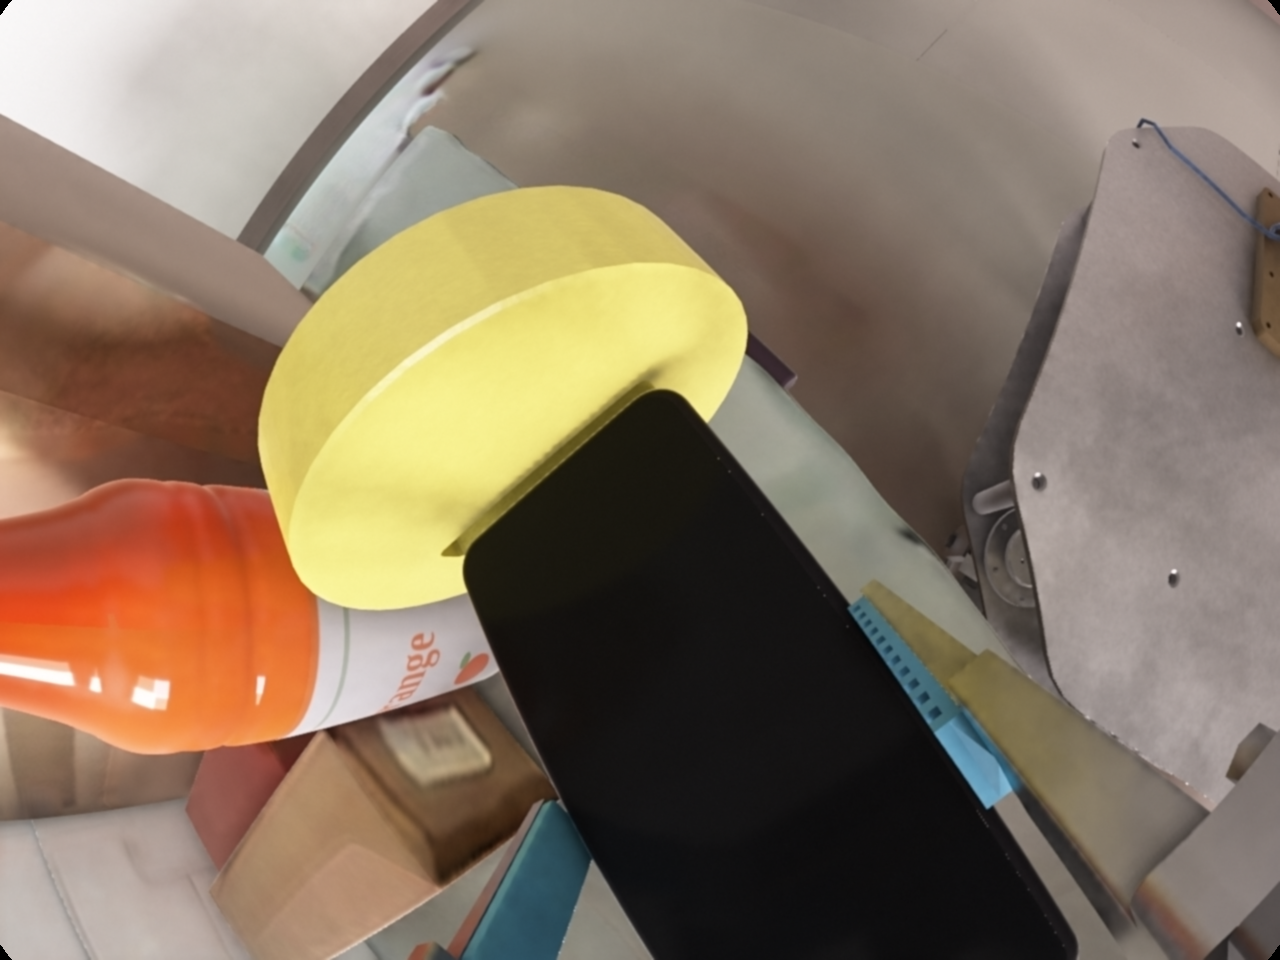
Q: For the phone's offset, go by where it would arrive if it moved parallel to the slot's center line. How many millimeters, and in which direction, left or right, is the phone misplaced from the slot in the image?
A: 3.8 mm, right
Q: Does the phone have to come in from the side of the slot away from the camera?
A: No
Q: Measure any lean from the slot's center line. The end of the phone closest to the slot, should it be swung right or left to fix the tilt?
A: It should be swung left.
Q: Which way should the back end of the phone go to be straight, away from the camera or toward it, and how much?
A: Away from the camera, 14 degrees.
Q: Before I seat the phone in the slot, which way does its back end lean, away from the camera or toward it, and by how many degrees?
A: Toward the camera, by 14 degrees.
